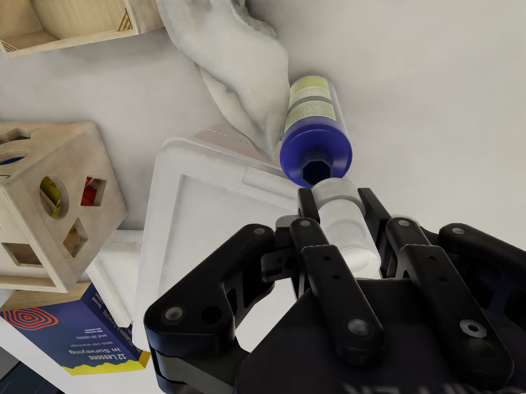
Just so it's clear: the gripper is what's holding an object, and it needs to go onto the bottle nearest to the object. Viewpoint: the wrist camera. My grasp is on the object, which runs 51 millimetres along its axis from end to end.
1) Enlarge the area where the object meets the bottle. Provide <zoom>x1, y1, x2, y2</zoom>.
<zoom>230, 110, 450, 330</zoom>
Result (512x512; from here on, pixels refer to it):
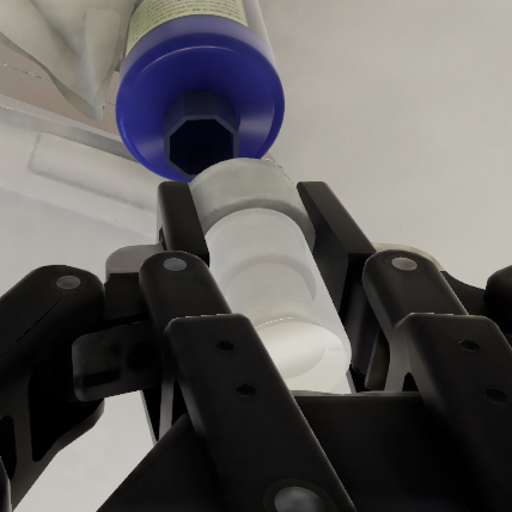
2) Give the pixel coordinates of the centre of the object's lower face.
(238, 210)
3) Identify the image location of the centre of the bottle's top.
(201, 147)
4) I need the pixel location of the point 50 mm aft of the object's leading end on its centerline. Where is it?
(286, 360)
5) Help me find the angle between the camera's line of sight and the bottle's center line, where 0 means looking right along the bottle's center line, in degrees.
30°
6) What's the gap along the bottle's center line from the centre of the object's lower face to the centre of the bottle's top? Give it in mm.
37.5 mm
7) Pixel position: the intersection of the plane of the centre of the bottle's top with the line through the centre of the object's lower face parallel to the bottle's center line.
(227, 131)
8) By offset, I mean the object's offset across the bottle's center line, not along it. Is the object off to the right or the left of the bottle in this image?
The right
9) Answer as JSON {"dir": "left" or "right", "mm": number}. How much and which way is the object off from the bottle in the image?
{"dir": "right", "mm": 7.5}
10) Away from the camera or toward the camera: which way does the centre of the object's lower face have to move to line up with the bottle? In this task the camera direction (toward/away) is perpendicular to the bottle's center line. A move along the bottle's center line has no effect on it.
Away
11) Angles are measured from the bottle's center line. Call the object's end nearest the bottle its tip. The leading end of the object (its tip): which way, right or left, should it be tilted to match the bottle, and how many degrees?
Right, 5°
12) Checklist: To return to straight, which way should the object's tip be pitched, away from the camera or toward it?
The tip should be pitched 3° toward the camera.
